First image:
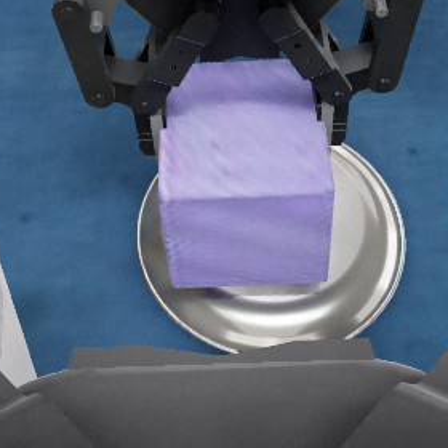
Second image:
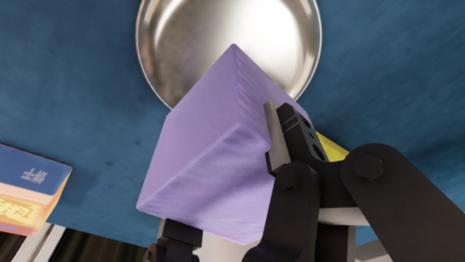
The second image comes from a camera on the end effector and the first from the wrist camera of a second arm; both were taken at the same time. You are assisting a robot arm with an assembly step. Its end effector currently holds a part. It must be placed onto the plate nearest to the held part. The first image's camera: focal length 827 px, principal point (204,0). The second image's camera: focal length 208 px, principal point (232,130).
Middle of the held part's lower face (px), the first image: (245,216)
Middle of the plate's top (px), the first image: (270,213)
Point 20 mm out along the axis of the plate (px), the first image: (270,190)
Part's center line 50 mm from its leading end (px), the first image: (243,152)
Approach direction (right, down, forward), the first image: [0.03, 0.74, 0.68]
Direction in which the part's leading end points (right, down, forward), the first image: [0.05, 0.74, 0.67]
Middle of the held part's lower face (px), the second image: (236,113)
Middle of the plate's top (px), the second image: (230,69)
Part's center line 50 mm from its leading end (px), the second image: (240,170)
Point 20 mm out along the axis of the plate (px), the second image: (231,82)
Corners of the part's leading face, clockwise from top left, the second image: (233,40), (306,111), (238,159), (166,115)
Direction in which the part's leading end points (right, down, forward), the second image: [-0.03, -0.67, 0.74]
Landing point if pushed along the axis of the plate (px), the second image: (235,94)
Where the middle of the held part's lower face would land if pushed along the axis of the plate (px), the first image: (245,244)
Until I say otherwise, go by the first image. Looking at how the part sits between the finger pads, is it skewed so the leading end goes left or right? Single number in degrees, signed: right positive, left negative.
0
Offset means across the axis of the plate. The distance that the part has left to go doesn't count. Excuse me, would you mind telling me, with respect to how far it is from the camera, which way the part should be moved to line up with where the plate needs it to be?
Farther from the camera
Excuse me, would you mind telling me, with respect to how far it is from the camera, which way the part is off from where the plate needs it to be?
Too near the camera
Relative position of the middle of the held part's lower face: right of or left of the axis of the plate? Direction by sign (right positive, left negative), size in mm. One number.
-12.1
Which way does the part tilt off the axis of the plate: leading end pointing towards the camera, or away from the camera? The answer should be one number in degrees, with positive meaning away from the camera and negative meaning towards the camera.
0
